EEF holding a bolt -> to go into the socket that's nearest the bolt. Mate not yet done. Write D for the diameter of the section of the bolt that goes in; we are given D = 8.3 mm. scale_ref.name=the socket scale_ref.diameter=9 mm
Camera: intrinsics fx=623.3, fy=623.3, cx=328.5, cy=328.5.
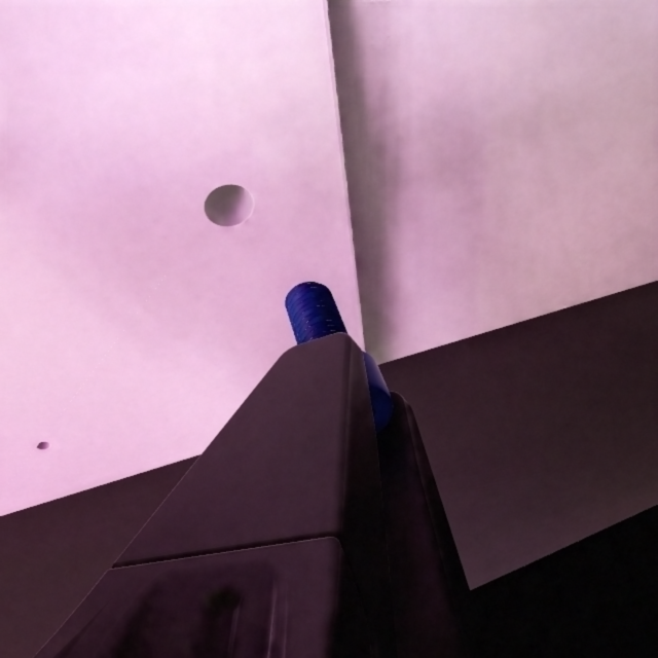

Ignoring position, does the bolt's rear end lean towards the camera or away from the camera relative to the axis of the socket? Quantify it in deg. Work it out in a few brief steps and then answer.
If it were straight, the bolt would be seen about 45° from end-on
It's seen about 38° from end-on
Its rear end leans 45 - 38 = 7° towards the camera, so its leading end points away from the camera
=> 7 deg towards
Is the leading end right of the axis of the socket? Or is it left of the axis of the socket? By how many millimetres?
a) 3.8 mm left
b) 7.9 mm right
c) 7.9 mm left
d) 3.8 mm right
b
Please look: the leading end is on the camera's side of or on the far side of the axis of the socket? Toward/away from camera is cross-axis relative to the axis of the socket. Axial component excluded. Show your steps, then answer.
Leading end at (308, 299), socket at (229, 206)
Gap along the axis ≈ 21.8 mm
Pushed straight in, it lands at (280, 226)
Its miss has a component of 35.3 px away from the camera
Scale that way ≈ 4.29 px/mm
Offset = 35.3 / 4.29 = 8.2 mm
=> Far side
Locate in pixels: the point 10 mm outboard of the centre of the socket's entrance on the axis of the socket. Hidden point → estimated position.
(239, 238)
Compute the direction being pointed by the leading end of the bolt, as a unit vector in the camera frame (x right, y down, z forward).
[-0.23, -0.61, 0.76]
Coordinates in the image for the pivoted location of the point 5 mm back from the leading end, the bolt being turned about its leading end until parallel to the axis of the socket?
(315, 319)
